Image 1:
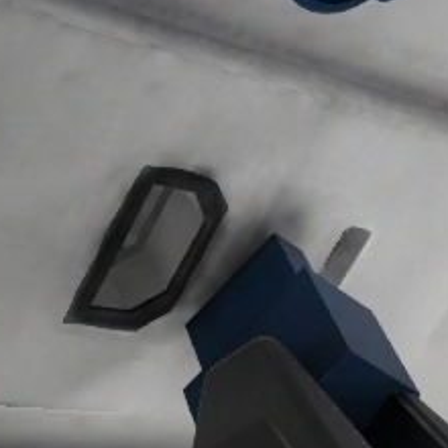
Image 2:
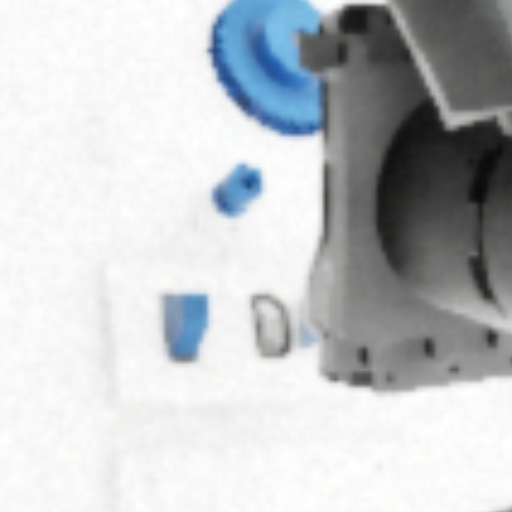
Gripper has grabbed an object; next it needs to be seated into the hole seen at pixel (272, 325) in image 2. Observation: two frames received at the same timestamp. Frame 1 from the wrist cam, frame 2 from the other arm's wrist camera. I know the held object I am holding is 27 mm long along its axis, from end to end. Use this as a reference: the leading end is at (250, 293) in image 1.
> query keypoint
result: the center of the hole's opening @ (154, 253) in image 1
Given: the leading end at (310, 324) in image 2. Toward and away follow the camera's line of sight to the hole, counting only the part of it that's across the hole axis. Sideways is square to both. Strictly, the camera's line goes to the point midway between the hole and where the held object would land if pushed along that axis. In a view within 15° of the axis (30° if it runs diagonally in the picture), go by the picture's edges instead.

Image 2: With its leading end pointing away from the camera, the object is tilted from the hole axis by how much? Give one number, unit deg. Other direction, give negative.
11

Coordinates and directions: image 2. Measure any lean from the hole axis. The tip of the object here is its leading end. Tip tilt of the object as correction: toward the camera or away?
As correction, the tip should be tilted 11° toward the camera.

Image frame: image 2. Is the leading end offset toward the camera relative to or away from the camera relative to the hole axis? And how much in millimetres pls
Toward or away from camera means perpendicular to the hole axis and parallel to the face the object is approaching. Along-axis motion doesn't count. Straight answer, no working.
away, 11.3 mm

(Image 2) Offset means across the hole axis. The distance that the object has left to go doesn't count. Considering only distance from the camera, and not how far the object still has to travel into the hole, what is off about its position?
It is too far from the camera

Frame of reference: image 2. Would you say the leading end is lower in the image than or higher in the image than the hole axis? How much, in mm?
lower, 7.3 mm

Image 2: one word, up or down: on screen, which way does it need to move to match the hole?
up
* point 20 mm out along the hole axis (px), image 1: (227, 363)
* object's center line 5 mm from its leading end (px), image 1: (262, 317)
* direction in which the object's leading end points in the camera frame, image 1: [-0.28, -0.60, 0.75]
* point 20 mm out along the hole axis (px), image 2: (301, 304)
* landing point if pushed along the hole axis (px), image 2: (304, 328)
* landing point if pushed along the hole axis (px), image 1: (237, 274)
